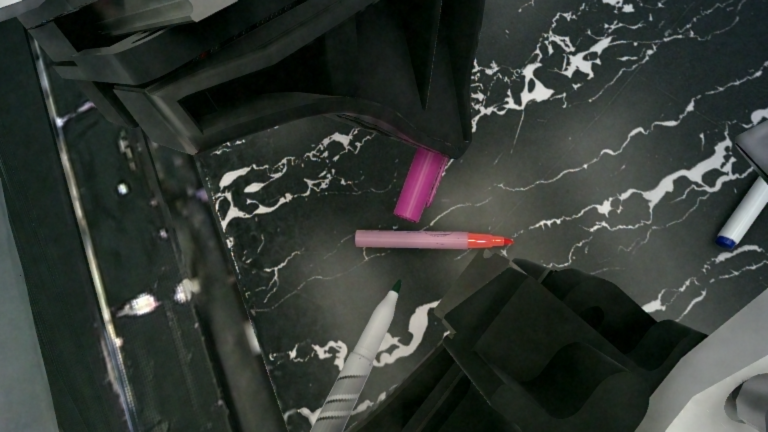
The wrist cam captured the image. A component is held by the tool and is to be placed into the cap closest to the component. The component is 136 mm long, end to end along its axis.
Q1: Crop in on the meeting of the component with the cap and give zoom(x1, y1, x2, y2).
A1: zoom(320, 150, 520, 350)
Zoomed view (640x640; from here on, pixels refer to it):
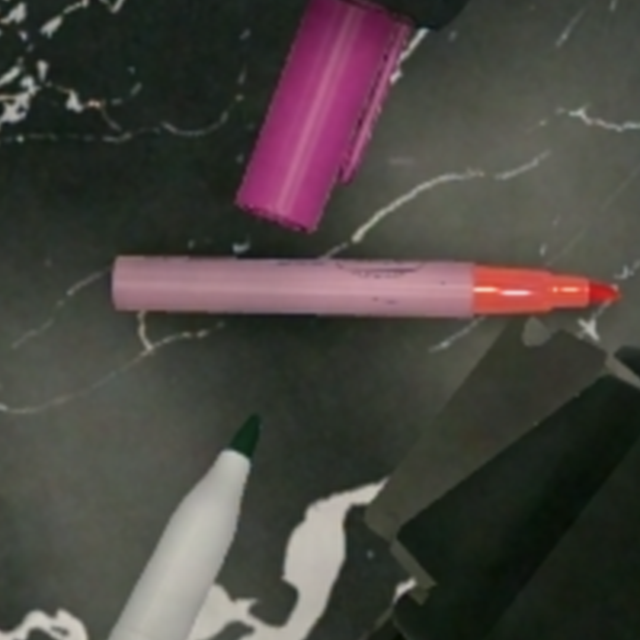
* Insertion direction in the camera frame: [0.36, -0.93, 0.07]
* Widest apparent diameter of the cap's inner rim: 72 px
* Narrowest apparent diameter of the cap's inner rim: 6 px
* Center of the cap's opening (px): [274, 217]
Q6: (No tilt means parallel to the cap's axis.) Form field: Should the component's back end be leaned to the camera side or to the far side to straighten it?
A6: The back end should be leaned 27° to the far side.
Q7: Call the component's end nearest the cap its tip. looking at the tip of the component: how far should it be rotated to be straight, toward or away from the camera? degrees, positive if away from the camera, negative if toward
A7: -27°
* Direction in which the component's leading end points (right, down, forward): [0.43, -0.75, 0.50]
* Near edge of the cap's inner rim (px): [274, 214]
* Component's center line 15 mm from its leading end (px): [209, 513]
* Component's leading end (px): [258, 414]
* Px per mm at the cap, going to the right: 7.8
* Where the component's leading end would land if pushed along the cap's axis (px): [323, 241]
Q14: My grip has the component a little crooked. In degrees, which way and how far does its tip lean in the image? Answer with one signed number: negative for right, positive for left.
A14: -5°
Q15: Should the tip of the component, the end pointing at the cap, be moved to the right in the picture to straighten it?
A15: No
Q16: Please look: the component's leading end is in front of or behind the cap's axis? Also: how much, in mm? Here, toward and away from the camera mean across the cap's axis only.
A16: Unclear from this view: probably between 1 mm behind and 21 mm behind. A closer look or another angle would help.
